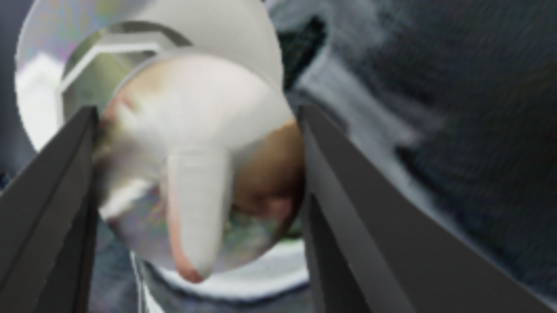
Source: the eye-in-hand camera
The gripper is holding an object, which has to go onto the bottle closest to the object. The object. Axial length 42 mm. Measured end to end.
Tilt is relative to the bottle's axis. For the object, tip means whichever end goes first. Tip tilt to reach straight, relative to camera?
2° toward the camera.
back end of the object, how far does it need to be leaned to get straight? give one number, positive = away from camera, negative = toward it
+2°
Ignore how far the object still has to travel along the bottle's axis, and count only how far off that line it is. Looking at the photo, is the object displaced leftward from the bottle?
No
